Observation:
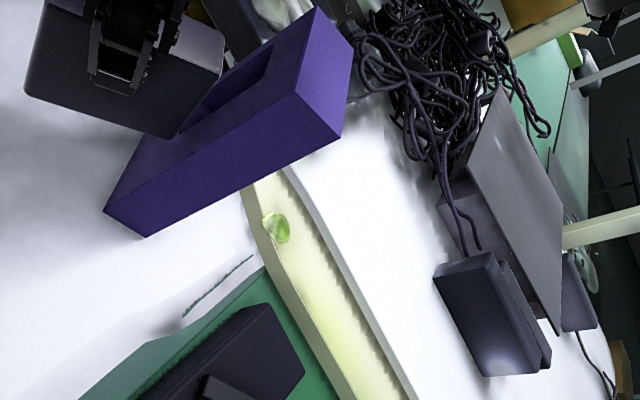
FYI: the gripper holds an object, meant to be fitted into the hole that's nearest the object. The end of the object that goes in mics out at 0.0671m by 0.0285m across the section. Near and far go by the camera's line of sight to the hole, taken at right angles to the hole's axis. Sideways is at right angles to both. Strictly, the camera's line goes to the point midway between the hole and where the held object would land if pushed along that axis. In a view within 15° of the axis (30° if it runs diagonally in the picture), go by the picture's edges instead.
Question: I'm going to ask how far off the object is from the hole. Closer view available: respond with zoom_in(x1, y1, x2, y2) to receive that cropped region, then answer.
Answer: zoom_in(0, 0, 370, 370)
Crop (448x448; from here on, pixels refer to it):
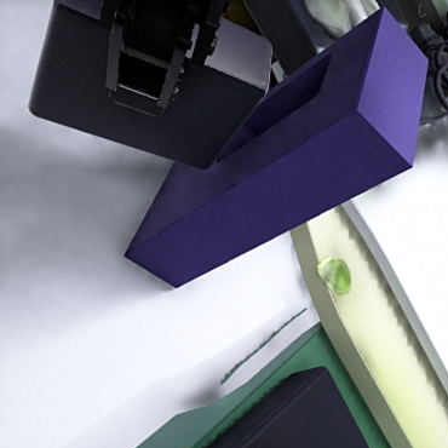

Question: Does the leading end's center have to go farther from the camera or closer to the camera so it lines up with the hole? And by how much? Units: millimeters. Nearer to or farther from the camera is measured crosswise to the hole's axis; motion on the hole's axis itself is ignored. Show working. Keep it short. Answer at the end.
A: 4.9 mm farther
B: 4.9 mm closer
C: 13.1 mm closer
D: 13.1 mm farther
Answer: Leading end at [239, 111], hole at [271, 110]
Gap along the axis ≈ 13.5 mm
Pushed straight in, it lands at [263, 132]
Its miss has a component of 8.4 px closer to the camera
Scale that way ≈ 0.64 px/mm
Offset = 8.4 / 0.64 = 13.1 mm
=> D

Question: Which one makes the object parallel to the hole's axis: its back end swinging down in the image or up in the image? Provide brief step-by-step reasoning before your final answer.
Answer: Leading end at [239, 111]
50 mm back along its center line: [116, 63]
If it were straight, that would be at [138, 23]
The difference has a component of 45.0 px down in the image
At about 2.61 px/mm, that's 45.0 / 2.61 = 17.2 mm
Its back end leans asin(17.2 / 50) = 20° that way, so its leading end points up in the image
=> Up

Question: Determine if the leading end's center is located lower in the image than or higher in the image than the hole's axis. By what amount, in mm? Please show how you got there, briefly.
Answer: Leading end at [239, 111], hole at [271, 110]
Gap along the axis ≈ 13.5 mm
Pushed straight in, it lands at [263, 132]
Its miss has a component of 22.2 px down in the image
Scale that way ≈ 2.22 px/mm
Offset = 22.2 / 2.22 = 10.0 mm
=> 10.0 mm lower
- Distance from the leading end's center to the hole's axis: 16.4 mm
